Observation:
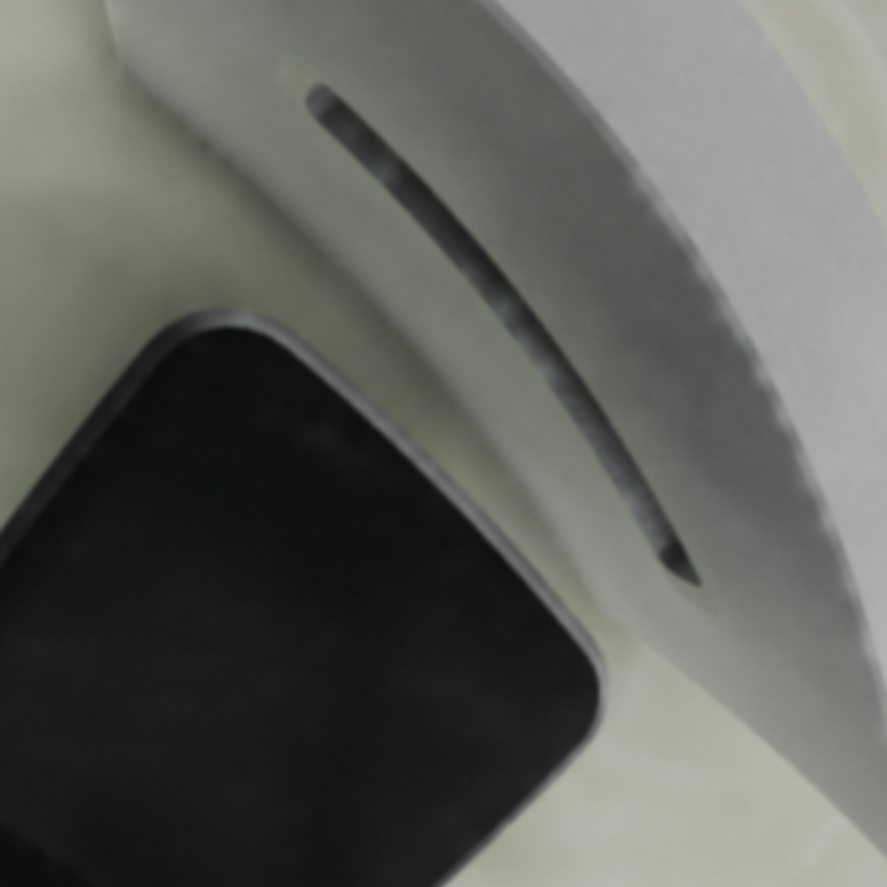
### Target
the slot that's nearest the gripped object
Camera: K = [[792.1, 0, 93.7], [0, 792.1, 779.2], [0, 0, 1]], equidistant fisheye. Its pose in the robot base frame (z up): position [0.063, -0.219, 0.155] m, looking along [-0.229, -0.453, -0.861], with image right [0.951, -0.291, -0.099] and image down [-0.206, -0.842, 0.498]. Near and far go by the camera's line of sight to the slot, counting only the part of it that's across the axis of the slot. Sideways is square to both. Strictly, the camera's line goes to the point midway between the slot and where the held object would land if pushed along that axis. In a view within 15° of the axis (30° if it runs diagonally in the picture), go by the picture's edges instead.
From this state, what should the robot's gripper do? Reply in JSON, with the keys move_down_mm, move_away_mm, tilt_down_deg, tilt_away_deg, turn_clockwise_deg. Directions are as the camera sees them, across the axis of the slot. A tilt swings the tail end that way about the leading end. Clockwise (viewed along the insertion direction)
{"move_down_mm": -7.2, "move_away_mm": -2.1, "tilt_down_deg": -7, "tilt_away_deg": 1, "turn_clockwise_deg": 0}

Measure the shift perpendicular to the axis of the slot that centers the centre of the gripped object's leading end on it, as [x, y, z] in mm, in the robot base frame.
[-3.7, 6.5, -0.2]

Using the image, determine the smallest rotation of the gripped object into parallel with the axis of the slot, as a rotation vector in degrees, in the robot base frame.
[2, -3, -6]

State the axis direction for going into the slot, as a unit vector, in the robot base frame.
[0.87, 0.49, 0.00]

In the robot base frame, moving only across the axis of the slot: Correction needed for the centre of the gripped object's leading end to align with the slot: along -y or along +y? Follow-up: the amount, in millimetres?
6.5 mm +y

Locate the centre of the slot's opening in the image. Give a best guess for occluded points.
x=534, y=340

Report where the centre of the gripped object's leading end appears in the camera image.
x=457, y=487

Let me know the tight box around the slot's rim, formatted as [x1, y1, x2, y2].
[305, 83, 692, 585]

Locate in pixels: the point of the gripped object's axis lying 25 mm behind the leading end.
x=322, y=637

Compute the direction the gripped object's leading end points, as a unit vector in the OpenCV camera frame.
[0.61, -0.69, -0.40]

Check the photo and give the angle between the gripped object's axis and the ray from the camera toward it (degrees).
80

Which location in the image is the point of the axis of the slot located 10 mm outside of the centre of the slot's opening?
x=477, y=389

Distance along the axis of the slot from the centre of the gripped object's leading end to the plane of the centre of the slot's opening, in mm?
19.6 mm

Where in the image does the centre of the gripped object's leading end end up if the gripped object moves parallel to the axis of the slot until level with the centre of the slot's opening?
x=570, y=390
